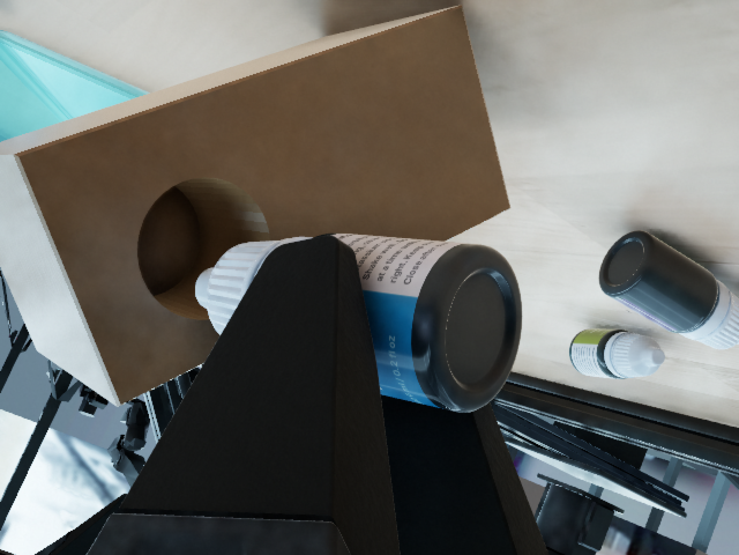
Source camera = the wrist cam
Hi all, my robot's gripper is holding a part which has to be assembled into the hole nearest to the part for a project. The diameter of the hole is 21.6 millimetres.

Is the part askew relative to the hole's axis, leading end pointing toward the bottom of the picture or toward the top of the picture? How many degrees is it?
Down, 4 degrees
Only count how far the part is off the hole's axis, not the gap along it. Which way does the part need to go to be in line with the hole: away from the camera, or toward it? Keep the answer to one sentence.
It needs to go away from the camera.
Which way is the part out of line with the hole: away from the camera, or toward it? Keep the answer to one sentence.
It is out of line toward the camera.
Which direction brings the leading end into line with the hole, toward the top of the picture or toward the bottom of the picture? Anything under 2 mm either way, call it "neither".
Up
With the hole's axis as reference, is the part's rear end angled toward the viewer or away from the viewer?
Away
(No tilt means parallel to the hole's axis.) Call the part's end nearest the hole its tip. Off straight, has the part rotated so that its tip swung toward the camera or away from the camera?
Toward the camera
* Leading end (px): [209, 288]
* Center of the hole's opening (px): [207, 249]
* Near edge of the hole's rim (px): [139, 232]
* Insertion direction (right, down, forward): [-0.56, -0.10, 0.82]
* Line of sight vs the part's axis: 40 degrees
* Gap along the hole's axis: 5.7 mm
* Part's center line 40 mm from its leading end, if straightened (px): [361, 330]
